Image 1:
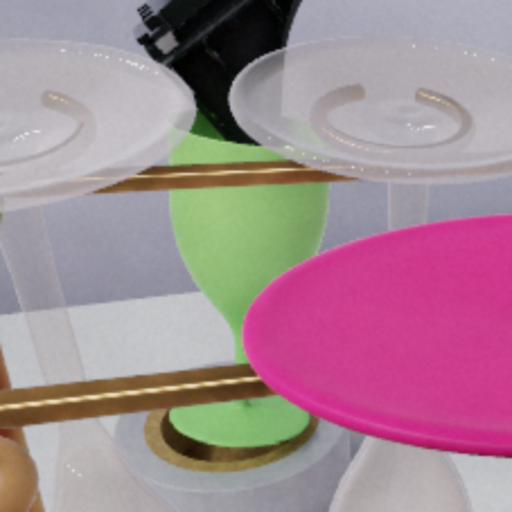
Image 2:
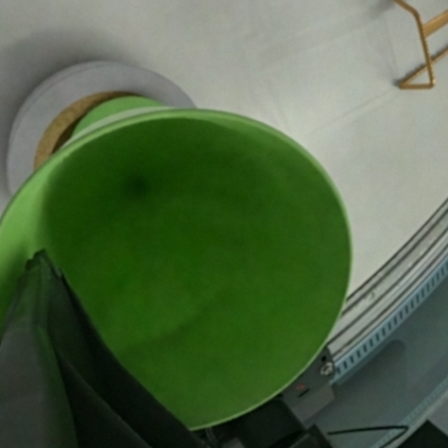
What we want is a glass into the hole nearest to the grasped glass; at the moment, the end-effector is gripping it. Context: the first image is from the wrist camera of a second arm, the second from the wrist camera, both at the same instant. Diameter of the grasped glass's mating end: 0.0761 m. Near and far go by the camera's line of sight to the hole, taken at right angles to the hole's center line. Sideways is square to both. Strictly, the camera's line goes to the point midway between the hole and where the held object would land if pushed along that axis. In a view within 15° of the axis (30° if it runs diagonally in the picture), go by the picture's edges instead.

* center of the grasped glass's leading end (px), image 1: (241, 416)
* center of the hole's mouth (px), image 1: (234, 419)
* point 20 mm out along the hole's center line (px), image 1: (230, 391)
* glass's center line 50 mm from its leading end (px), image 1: (244, 336)
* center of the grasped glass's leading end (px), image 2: (131, 161)
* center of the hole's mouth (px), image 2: (114, 171)
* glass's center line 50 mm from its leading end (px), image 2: (138, 180)
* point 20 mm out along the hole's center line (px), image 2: (122, 180)
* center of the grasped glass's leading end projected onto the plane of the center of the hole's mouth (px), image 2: (127, 157)
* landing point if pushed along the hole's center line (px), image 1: (242, 428)

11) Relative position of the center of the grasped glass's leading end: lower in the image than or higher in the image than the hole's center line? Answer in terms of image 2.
higher

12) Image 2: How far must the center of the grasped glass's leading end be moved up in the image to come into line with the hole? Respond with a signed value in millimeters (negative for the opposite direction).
-8.3

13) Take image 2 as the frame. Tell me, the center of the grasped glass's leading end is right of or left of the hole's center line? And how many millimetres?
right, 8.2 mm

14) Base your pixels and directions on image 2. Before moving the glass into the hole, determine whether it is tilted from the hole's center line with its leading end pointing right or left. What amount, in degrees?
right, 11°

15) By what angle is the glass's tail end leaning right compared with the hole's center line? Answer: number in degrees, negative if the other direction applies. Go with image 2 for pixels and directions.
-11

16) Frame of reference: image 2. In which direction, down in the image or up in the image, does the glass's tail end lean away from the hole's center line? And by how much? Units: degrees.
up, 5°

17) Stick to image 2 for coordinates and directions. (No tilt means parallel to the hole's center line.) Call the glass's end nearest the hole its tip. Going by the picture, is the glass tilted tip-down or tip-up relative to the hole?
tip-down

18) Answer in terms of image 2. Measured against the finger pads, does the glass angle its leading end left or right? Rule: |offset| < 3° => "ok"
ok

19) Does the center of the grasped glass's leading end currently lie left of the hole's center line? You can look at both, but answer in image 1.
no
